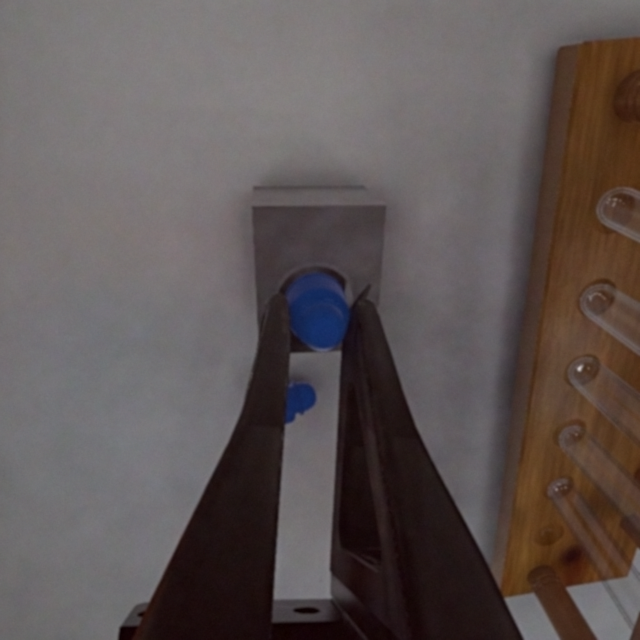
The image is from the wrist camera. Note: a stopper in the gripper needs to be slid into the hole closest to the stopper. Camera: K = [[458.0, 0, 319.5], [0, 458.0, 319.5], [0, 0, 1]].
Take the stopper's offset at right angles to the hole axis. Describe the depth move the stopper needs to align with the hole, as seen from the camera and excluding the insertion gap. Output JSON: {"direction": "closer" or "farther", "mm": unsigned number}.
{"direction": "farther", "mm": 1.9}
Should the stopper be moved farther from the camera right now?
Yes
